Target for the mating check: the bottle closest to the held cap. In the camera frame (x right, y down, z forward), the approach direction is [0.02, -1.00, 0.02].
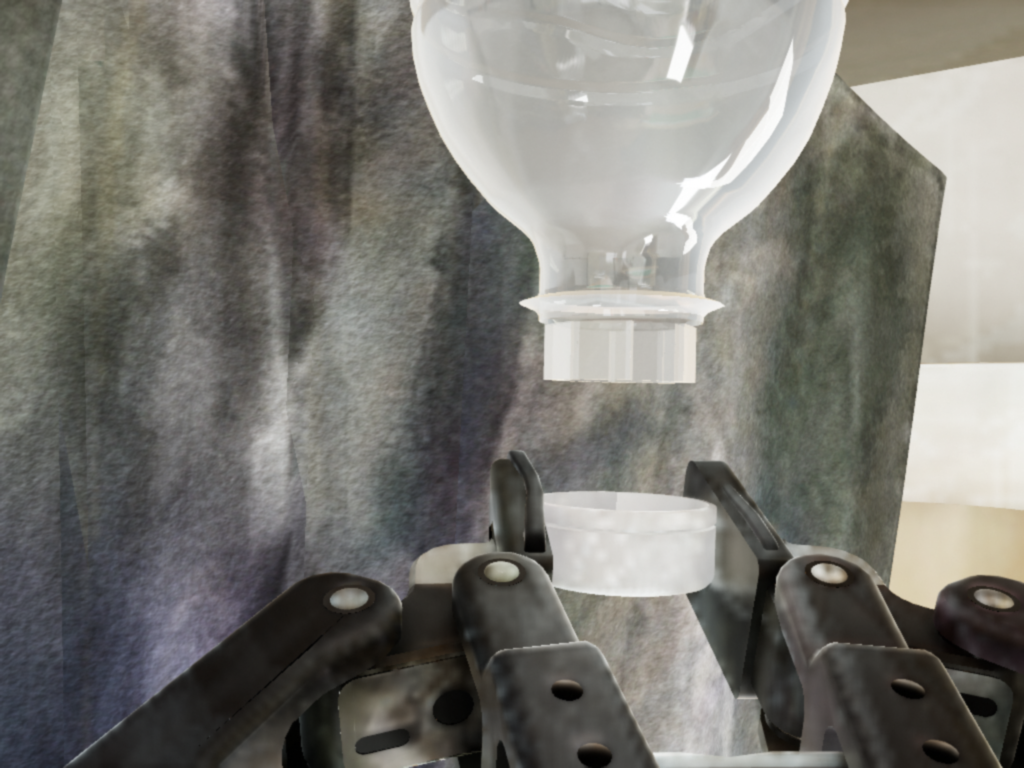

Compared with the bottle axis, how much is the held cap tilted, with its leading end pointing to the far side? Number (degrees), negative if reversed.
-0.5
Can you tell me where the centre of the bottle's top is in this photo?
(620, 381)
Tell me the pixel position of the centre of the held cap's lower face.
(622, 500)
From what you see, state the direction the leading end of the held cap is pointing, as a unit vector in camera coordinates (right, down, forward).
[0.03, -1.00, 0.01]
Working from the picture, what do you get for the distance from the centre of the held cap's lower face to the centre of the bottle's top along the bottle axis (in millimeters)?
18 mm
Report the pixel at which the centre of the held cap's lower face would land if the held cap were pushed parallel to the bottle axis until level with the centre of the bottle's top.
(624, 381)
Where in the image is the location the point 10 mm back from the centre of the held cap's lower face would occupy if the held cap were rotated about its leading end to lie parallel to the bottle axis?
(620, 565)
